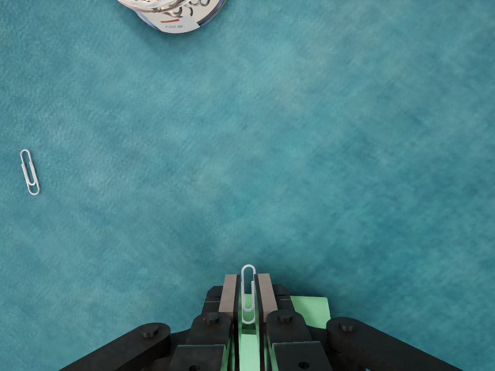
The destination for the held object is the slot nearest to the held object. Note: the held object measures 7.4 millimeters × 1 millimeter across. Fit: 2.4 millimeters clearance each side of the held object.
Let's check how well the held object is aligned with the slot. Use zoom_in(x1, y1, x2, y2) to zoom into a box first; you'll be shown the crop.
zoom_in(210, 250, 310, 350)
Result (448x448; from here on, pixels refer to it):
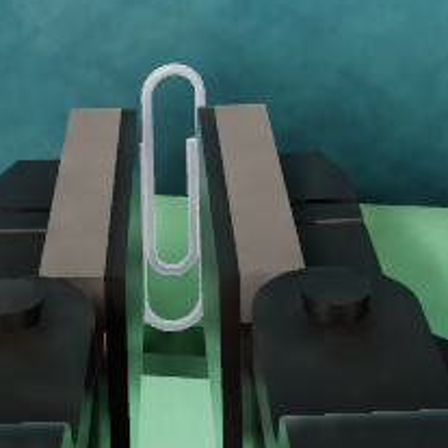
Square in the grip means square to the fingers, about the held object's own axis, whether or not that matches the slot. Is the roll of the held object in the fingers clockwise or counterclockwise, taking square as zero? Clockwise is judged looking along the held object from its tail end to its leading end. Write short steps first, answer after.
Across its leading end, its midline runs from (146, 333) to (203, 327)
Square in the fingers, that would run from (146, 331) to (203, 329)
So it's rolled about 8° counterclockwise
Answer: Counterclockwise
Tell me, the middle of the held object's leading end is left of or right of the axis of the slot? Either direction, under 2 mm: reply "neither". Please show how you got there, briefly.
Leading end at (174, 330), slot at (177, 339)
Gap along the axis ≈ 0.9 mm
Pushed straight in, it lands at (175, 338)
Its miss has a component of 1.8 px left
Scale that way ≈ 9.82 px/mm
Offset = 1.8 / 9.82 = 0.2 mm
Answer: neither
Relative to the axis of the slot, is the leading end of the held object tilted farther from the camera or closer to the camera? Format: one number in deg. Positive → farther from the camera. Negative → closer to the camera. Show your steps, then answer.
If it were straight, the held object would be seen about 62° from end-on
It's seen about 61° from end-on
Its tail end leans 62 - 61 = 1° closer to the camera, so its leading end points farther from the camera
Answer: 1
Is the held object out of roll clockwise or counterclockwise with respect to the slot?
Counterclockwise
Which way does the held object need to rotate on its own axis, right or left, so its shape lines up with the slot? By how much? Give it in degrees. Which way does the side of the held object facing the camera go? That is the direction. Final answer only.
18° left
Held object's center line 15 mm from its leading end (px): (171, 189)
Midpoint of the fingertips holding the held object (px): (171, 231)
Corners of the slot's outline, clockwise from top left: (123, 321), (239, 328), (233, 358), (112, 350)
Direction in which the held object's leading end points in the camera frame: [0.03, 0.99, 0.11]
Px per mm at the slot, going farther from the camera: 5.1
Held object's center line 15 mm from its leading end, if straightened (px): (170, 188)
